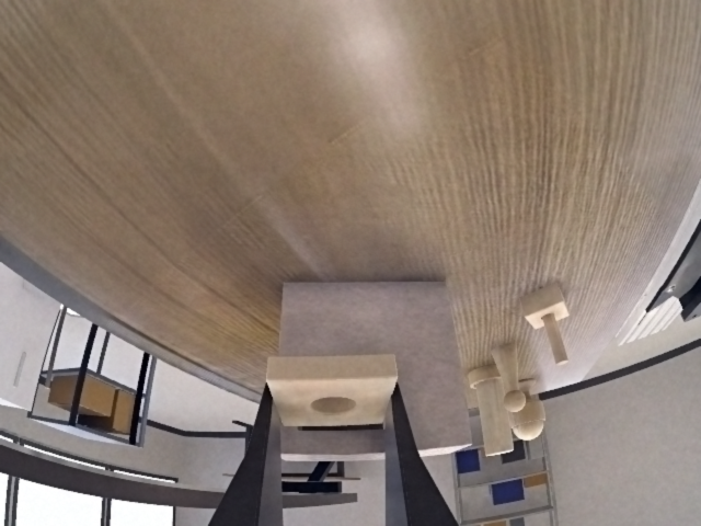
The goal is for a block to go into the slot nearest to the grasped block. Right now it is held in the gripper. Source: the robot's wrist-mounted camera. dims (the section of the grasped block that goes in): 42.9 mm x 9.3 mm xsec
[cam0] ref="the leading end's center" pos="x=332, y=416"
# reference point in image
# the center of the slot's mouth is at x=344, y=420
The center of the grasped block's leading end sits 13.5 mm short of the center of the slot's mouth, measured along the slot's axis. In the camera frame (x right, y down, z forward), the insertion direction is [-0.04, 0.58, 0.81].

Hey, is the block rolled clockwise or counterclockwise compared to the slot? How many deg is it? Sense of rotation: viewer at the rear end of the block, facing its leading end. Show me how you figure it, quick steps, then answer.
Across its leading end, its midline runs from x=283, y=416 to x=382, y=414
Matched to the slot, that would run from x=283, y=416 to x=382, y=415
So it's rolled about 1° counterclockwise
Answer: counterclockwise, 1 deg
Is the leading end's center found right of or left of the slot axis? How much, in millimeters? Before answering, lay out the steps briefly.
Leading end at x=332, y=416, slot at x=344, y=420
Gap along the axis ≈ 13.5 mm
Pushed straight in, it lands at x=332, y=422
Its miss has a component of 11.5 px left
Scale that way ≈ 2.16 px/mm
Offset = 11.5 / 2.16 = 5.3 mm
Answer: left, 5.3 mm
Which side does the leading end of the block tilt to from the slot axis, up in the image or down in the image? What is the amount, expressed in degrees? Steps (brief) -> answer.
Leading end at x=332, y=416
30 mm back along its center line: x=332, y=387
If it were straight, that would be at x=332, y=400
The difference has a component of 12.8 px up in the image
At about 2.66 px/mm, that's 12.8 / 2.66 = 4.8 mm
Its rear end leans asin(4.8 / 30) = 9° that way, so its leading end points down in the image
Answer: down, 9 deg
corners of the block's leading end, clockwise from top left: x=283, y=407, x=380, y=404, x=383, y=424, x=282, y=426
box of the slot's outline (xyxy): [297, 408, 391, 430]
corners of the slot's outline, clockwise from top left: x=297, y=410, x=389, y=408, x=391, y=428, x=297, y=430
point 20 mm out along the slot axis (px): x=345, y=411
